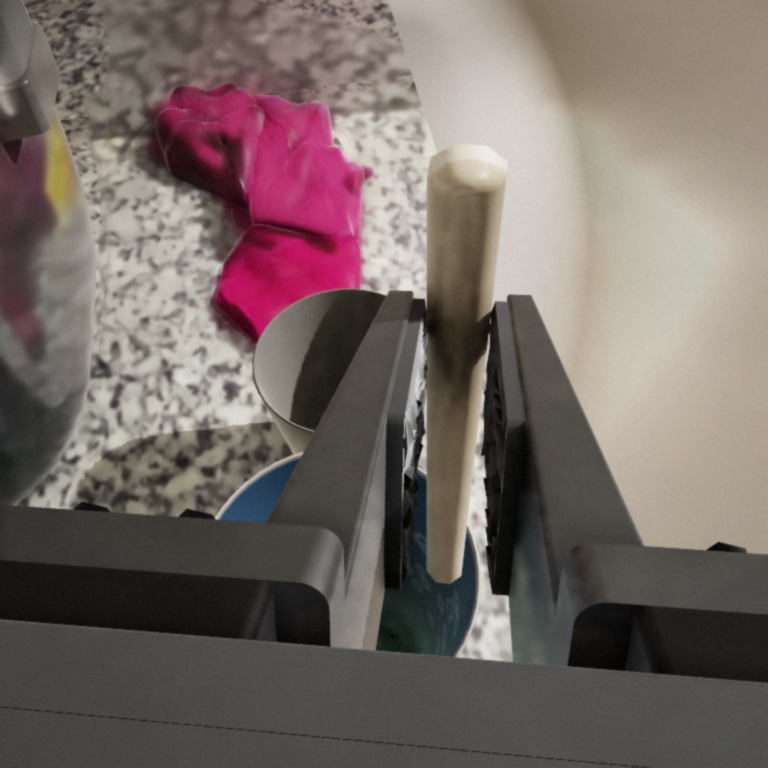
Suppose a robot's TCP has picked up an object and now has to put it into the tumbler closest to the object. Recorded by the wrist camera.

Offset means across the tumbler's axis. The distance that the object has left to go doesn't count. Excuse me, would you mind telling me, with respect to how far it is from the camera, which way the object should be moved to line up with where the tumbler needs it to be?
Farther from the camera
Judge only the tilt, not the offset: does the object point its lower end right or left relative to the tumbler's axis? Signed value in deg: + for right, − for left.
+0.9
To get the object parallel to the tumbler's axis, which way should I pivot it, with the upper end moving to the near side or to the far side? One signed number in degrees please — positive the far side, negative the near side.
+1.0
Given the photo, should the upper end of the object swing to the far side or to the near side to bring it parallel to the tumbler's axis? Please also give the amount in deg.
Far side, 1.0 deg
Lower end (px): [444, 566]
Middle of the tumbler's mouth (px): [335, 571]
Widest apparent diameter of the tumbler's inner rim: 285 px
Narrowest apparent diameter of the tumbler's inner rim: 269 px
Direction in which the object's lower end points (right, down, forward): [0.05, 0.55, 0.83]
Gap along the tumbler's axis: 12.3 mm
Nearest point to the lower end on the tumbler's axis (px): [332, 557]
